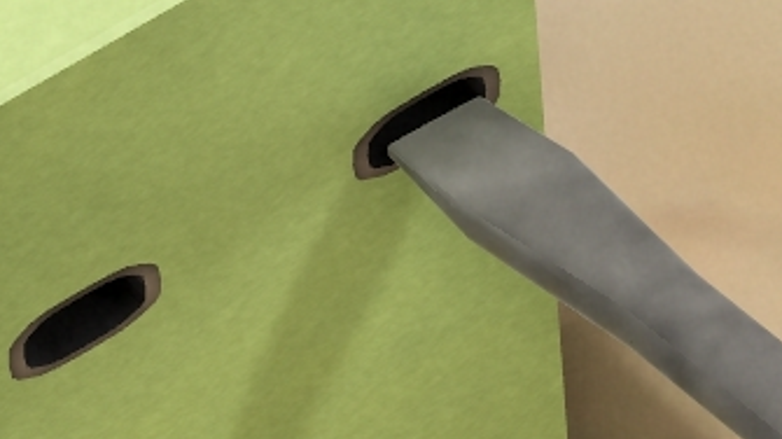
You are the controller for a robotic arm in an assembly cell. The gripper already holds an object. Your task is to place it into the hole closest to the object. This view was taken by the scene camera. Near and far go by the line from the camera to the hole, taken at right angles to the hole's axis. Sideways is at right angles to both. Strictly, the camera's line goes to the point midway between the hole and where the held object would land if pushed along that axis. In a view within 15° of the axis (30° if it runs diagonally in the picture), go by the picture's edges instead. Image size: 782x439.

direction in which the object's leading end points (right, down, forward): [-0.53, -0.45, 0.71]
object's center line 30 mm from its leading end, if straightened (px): (722, 416)
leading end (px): (434, 125)
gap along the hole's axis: 2.3 mm
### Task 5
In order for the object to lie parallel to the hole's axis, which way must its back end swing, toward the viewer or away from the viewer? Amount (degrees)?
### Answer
away, 12°
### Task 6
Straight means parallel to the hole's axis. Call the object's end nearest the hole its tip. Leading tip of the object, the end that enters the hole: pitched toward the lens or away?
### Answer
Away
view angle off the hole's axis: 56°
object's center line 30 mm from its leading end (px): (706, 343)
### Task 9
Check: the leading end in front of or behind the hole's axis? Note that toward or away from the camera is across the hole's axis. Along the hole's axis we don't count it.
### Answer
in front
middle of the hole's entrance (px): (426, 121)
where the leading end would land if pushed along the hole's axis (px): (412, 104)
